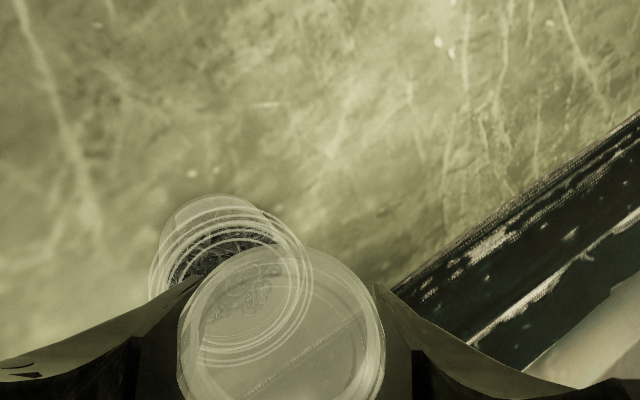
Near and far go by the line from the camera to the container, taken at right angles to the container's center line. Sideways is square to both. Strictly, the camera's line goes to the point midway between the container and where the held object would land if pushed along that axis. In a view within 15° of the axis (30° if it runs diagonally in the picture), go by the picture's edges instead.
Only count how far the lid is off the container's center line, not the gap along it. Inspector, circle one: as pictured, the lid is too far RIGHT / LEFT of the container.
Right
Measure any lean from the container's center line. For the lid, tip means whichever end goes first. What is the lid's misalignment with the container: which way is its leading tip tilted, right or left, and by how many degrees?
Right, 18 degrees
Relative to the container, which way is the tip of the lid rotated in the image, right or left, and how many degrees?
Right, 18 degrees
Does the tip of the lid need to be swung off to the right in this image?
No.
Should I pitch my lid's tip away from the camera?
No.
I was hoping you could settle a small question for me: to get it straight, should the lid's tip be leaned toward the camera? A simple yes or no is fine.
Yes
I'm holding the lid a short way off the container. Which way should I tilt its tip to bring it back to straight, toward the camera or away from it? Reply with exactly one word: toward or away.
toward
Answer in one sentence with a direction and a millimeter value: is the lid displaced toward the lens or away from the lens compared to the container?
It is displaced 4.5 mm away from the lens.
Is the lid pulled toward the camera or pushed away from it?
pushed
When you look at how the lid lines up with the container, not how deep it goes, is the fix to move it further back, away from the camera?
No
